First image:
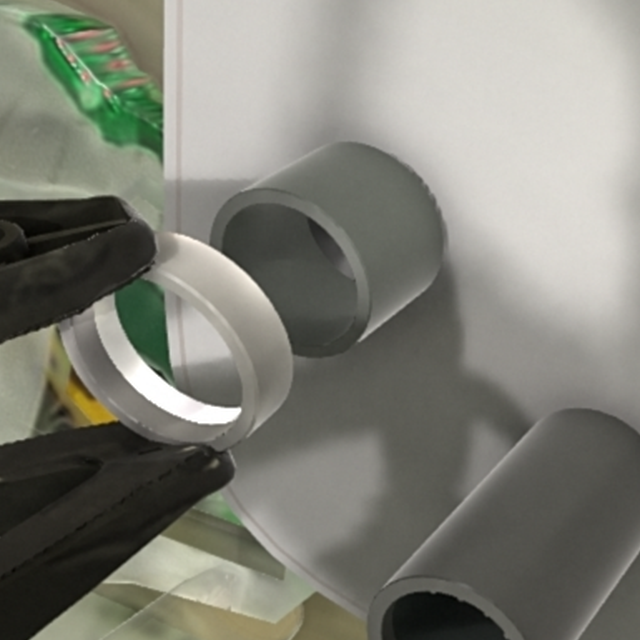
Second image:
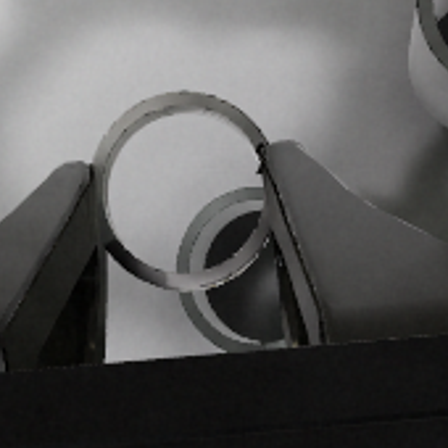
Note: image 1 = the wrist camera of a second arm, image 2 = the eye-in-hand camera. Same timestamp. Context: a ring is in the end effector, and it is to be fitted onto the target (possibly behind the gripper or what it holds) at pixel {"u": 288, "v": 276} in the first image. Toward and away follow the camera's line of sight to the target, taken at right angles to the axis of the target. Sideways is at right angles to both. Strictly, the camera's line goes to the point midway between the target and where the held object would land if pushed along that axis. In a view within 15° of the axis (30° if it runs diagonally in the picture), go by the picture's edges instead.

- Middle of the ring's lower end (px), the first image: [196, 329]
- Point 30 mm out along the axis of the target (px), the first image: [154, 366]
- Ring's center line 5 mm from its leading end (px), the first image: [171, 349]
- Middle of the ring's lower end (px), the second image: [186, 193]
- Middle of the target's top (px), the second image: [256, 270]
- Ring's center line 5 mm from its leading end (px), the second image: [184, 189]
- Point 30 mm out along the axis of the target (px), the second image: [241, 263]
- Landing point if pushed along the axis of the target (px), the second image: [209, 209]
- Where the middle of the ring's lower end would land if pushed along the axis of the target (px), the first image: [339, 235]

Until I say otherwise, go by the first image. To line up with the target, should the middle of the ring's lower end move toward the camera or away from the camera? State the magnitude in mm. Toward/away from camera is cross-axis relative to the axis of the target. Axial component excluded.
Away, 12.0 mm

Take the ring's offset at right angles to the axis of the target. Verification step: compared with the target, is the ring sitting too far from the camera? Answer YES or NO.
NO

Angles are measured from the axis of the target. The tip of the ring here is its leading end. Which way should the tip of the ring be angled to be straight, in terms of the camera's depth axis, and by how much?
Away from the camera, 2.0°

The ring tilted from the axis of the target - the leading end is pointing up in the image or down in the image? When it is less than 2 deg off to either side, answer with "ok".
Up

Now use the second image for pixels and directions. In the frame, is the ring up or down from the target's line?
It's up from the line in the frame.

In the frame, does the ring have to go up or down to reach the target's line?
It has to go down in the frame.

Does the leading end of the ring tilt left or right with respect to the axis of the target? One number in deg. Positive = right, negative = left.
-4.0

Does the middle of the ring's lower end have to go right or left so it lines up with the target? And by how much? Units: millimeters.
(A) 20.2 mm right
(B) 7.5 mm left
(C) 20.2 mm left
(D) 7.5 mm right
D

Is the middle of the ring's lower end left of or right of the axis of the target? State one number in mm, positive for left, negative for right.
7.5
